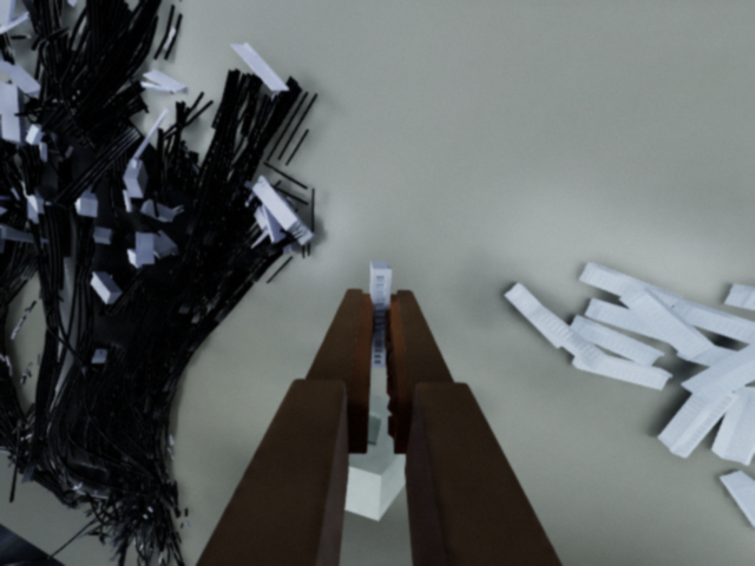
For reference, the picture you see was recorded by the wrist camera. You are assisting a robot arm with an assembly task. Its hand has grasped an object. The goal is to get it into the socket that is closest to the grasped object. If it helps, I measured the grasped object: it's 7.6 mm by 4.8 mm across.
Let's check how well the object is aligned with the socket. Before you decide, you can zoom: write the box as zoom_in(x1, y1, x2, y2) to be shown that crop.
zoom_in(240, 230, 470, 460)
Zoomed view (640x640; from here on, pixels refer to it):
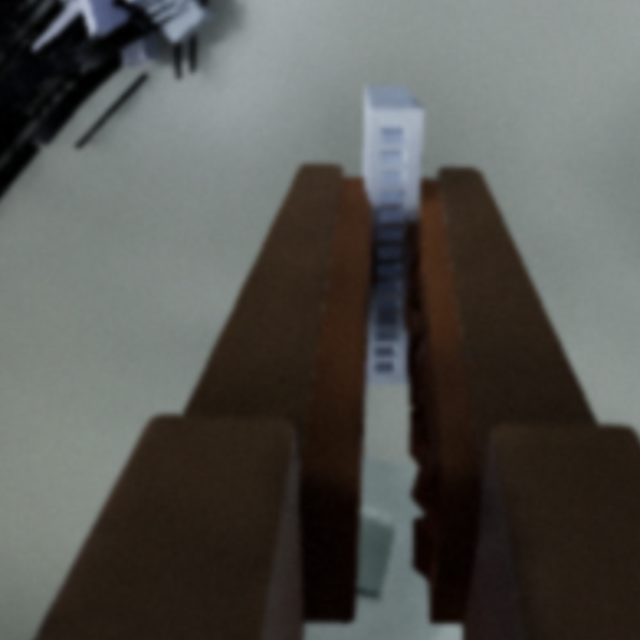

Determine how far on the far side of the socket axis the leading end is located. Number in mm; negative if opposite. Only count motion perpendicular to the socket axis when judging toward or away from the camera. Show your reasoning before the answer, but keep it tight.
Leading end at (383, 360), socket at (357, 547)
Gap along the axis ≈ 33.0 mm
Pushed straight in, it lands at (377, 551)
Its miss has a component of 3.7 px towards the camera
Scale that way ≈ 7.43 px/mm
Offset = 3.7 / 7.43 = 0.5 mm
So: -0.5

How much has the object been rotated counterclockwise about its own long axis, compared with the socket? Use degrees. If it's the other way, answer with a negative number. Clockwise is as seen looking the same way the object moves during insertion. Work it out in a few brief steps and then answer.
Across its leading end, its midline runs from (361, 361) to (405, 360)
Matched to the socket, that would run from (362, 356) to (404, 365)
So it's rolled about 18° counterclockwise
So: 18
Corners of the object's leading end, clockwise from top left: (360, 338), (401, 337), (409, 385), (363, 387)
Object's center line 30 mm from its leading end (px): (392, 106)
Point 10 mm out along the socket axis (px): (358, 496)
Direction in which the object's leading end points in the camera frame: [-0.03, 0.91, 0.41]
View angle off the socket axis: 33°
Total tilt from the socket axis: 1°
